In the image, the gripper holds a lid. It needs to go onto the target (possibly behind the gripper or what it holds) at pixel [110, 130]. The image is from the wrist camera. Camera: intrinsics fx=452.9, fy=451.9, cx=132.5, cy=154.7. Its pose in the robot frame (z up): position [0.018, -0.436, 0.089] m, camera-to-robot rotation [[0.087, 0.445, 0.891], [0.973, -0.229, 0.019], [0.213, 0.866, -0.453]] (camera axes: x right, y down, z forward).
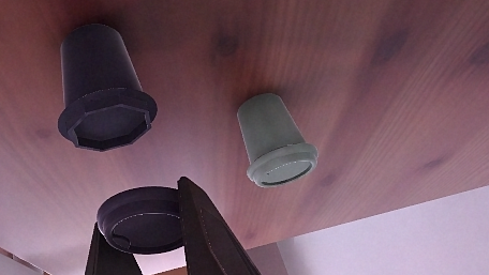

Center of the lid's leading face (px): (149, 215)
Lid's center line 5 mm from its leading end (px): (150, 228)
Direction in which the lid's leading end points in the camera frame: [-0.04, -0.78, 0.62]
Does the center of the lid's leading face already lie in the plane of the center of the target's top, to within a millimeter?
No
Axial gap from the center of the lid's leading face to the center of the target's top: 29.5 mm
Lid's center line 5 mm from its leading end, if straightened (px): (152, 229)
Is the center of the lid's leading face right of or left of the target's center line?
Right
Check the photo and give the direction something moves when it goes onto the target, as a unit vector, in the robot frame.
[0.00, 0.00, -1.00]
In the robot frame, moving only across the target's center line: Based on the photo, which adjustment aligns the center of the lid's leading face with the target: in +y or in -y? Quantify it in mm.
-y, 6.3 mm
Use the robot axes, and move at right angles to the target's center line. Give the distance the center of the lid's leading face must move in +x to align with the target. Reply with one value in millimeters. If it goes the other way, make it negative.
-12.4
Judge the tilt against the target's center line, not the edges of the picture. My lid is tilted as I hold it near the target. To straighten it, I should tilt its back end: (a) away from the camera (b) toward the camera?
a
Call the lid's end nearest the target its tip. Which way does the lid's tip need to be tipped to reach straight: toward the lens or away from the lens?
Toward the lens, by 11.9°.
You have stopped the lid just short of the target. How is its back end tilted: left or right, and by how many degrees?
Left, 8.8°
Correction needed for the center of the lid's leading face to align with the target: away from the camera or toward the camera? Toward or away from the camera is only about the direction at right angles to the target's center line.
Toward
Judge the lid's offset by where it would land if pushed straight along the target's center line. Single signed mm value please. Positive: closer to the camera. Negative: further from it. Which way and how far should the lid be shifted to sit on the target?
12.4
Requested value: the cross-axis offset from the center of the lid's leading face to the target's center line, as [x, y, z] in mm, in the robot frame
[-12.4, -6.3, 0.0]
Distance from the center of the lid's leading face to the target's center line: 13.9 mm
